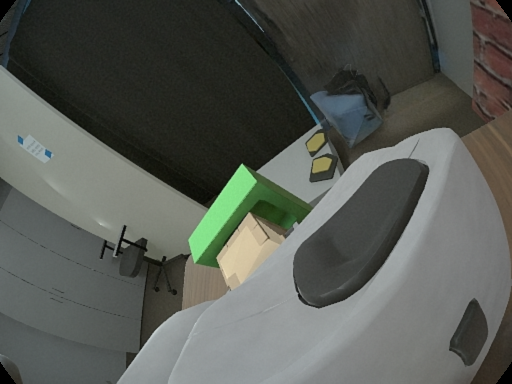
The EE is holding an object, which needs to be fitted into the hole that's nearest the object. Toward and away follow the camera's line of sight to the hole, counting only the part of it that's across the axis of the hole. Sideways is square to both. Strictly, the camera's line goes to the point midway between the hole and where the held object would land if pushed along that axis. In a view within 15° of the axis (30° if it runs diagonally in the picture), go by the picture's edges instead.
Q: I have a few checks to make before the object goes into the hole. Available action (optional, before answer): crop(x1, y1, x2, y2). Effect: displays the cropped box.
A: crop(180, 170, 330, 320)
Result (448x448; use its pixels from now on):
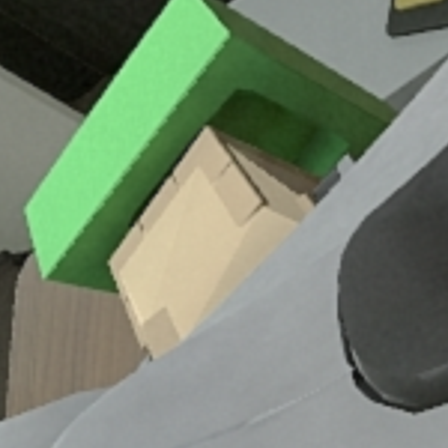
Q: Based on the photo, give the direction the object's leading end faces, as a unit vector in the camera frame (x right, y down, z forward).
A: [-0.38, -0.44, 0.81]
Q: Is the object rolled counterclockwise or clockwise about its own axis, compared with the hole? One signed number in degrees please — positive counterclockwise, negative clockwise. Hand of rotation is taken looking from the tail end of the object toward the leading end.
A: 0
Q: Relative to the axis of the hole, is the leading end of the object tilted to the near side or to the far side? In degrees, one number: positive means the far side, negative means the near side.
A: 6
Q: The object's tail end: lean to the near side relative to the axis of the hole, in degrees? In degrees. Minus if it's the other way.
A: 6
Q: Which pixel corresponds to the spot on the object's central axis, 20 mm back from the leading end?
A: (247, 262)
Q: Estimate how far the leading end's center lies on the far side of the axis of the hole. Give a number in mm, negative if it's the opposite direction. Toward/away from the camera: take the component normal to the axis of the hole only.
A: 0.7
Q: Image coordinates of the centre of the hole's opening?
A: (244, 184)
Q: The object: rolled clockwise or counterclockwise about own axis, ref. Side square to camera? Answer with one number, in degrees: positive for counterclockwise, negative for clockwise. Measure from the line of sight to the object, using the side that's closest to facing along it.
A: 29
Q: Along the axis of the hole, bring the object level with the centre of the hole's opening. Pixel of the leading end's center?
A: (212, 204)
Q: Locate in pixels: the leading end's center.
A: (222, 220)
